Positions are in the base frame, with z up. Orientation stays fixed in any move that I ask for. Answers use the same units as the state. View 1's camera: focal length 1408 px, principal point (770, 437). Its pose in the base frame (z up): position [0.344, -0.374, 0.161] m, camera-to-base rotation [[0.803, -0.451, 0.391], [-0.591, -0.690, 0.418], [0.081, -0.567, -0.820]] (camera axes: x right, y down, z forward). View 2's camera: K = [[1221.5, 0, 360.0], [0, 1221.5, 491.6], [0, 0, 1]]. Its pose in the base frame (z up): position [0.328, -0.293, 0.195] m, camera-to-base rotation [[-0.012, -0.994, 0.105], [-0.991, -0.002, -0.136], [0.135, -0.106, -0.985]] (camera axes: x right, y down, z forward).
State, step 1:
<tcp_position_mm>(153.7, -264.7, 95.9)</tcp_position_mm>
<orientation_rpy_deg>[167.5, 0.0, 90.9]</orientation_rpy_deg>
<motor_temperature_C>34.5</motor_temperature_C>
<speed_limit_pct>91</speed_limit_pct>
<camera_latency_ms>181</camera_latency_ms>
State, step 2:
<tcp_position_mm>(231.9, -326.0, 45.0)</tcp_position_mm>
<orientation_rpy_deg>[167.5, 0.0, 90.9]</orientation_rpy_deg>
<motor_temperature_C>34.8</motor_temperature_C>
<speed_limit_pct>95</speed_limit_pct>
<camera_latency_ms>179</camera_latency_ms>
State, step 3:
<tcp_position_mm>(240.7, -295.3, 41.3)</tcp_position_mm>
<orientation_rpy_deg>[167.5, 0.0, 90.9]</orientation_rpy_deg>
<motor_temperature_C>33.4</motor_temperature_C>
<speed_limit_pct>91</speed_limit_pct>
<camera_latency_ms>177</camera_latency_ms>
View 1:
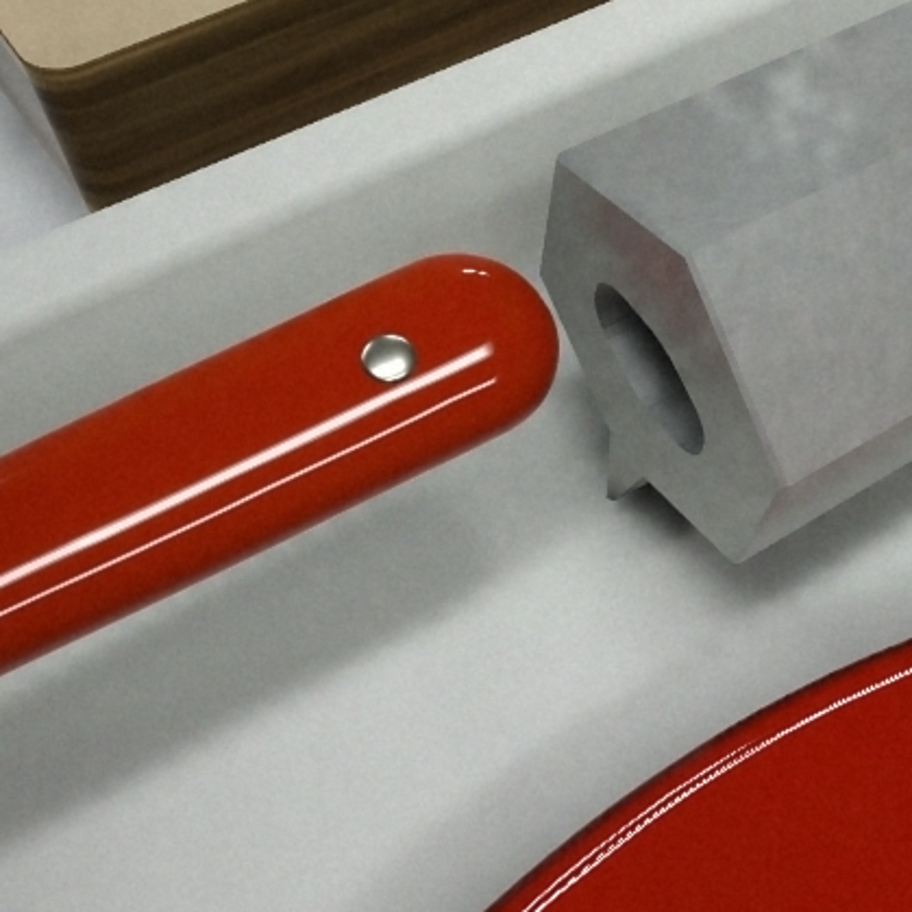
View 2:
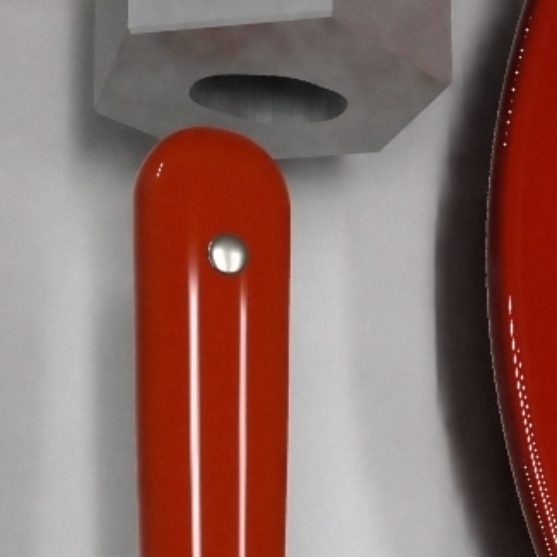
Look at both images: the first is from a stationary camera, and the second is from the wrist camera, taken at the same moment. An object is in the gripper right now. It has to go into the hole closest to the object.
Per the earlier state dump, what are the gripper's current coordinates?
(240.7, -295.3, 41.3)
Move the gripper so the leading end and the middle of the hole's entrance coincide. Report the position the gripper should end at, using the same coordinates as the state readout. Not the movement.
(248.0, -302.5, 34.0)
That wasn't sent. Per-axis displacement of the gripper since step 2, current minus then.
(8.8, 30.7, -3.7)
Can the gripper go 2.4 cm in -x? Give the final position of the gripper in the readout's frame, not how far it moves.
(216.7, -295.3, 41.3)
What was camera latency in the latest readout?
177 ms
